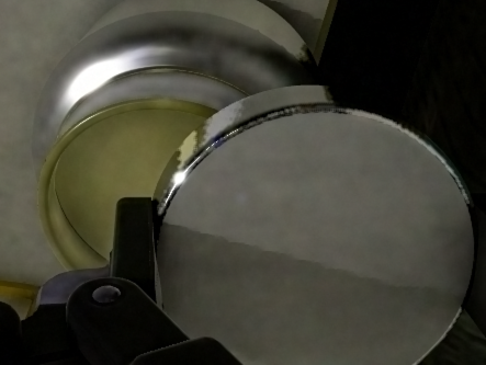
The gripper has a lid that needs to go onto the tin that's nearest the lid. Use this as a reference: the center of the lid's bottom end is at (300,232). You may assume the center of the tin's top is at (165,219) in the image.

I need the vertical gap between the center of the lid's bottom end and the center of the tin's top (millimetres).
10
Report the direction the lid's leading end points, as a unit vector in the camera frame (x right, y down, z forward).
[0.02, -0.27, 0.96]
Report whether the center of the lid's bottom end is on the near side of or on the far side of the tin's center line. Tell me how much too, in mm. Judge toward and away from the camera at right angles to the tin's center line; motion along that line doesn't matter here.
8 mm to the near side
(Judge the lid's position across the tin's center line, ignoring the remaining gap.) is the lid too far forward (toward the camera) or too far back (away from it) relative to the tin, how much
too far forward, 8 mm
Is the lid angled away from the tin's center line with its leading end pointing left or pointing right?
Left
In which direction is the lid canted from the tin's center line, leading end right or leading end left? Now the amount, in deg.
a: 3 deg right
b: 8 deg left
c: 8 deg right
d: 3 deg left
b
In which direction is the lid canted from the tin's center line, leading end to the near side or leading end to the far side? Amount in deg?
11 deg to the far side
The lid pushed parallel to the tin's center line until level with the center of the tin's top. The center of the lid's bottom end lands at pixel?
(300,206)
